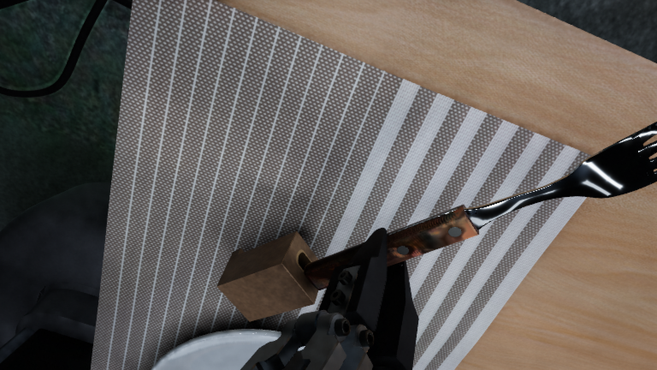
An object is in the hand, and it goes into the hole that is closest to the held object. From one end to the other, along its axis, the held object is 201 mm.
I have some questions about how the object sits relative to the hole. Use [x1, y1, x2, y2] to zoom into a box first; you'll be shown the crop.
[270, 220, 370, 320]
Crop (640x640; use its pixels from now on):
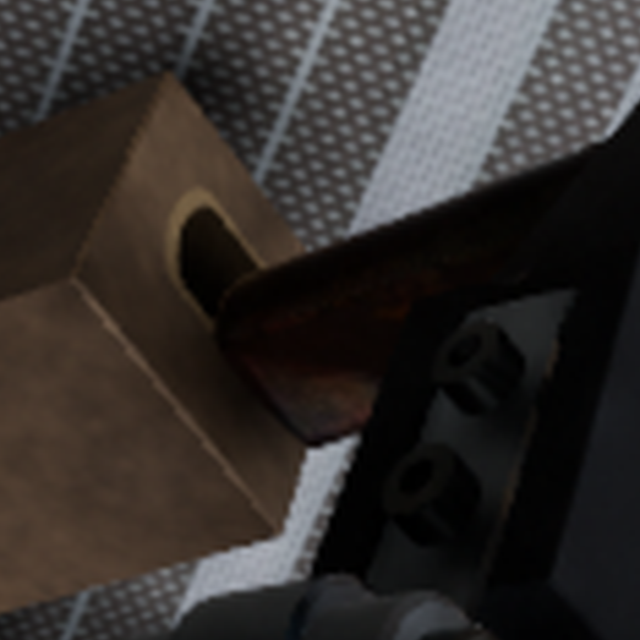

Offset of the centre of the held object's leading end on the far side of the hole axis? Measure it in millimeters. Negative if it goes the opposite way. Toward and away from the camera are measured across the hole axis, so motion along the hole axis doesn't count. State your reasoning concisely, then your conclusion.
Leading end at (263, 368), hole at (237, 295)
Gap along the axis ≈ 0.8 mm
Pushed straight in, it lands at (257, 370)
Its miss has a component of 1.9 px nearer to the camera
Scale that way ≈ 5.85 px/mm
Offset = 1.9 / 5.85 = 0.3 mm
=> -0.3

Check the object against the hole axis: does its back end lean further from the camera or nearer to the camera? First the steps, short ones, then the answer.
Leading end at (263, 368)
10 mm back along its center line: (343, 338)
If it were straight, that would be at (349, 340)
The difference has a component of 5.2 px nearer to the camera
At about 5.61 px/mm, that's 5.2 / 5.61 = 0.9 mm
Its back end leans asin(0.9 / 10) = 5° that way, so its leading end points further from the camera
=> nearer

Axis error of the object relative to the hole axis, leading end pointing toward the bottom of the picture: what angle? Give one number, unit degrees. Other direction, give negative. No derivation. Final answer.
2
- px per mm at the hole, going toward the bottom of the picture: 10.6
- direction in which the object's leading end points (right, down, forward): [-0.77, 0.41, 0.49]
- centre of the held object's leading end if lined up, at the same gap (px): (243, 292)
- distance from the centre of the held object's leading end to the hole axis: 7.2 mm
